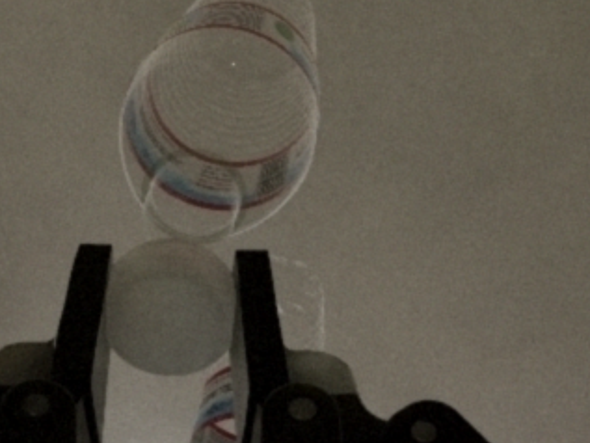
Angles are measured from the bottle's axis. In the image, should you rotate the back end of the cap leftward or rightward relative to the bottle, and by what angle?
Leftward, 7°
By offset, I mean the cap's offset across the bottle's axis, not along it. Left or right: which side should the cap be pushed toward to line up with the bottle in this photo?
left
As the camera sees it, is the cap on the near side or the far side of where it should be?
the far side
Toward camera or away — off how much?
5.8 mm away from the camera.
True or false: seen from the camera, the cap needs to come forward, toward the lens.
True
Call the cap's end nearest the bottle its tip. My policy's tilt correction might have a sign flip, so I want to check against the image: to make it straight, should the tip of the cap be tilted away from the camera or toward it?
The tip should be tilted toward the camera.
